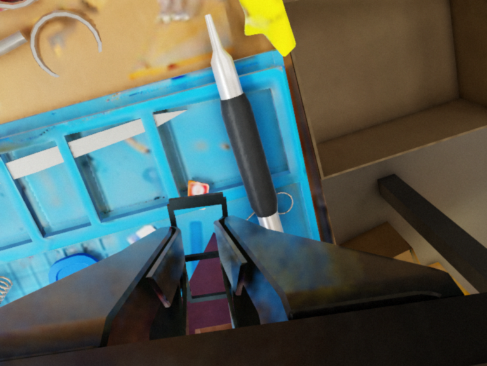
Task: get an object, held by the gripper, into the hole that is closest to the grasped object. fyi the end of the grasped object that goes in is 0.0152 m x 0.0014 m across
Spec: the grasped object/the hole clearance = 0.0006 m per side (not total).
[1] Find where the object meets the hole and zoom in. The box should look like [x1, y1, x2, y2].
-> [110, 86, 390, 366]
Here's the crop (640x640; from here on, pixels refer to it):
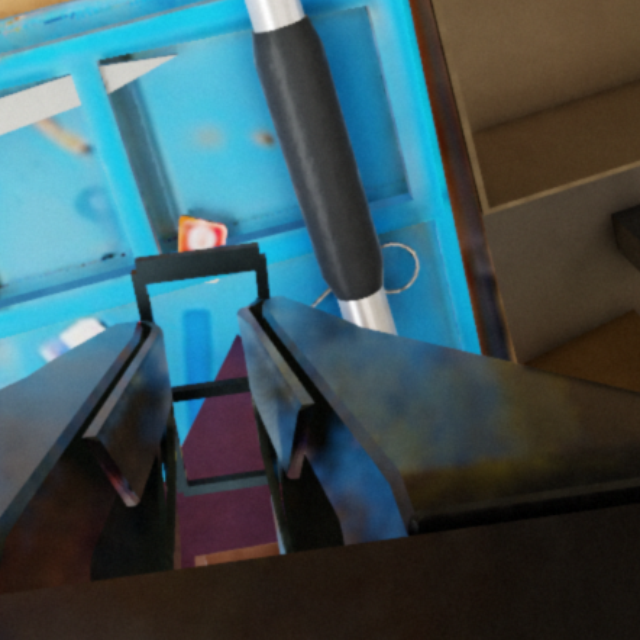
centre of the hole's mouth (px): (264,551)
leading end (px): (233,486)
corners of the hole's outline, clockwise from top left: (205,555), (321,535), (324,547), (205,567)
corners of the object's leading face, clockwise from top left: (178,491), (287,475), (288,481), (178,497)
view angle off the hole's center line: 51°
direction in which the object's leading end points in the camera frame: [0.10, 0.93, 0.37]
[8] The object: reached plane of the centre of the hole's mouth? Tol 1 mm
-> no
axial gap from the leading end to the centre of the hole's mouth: 14.0 mm
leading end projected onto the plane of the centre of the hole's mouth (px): (247,573)
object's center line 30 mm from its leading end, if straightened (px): (197,275)
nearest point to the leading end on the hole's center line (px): (250,466)
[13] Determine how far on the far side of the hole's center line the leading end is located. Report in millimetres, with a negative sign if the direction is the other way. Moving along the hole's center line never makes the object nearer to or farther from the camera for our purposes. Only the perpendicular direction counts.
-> -3.7
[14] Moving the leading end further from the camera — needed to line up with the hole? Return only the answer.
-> yes
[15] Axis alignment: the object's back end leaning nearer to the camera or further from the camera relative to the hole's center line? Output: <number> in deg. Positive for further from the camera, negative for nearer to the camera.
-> 0
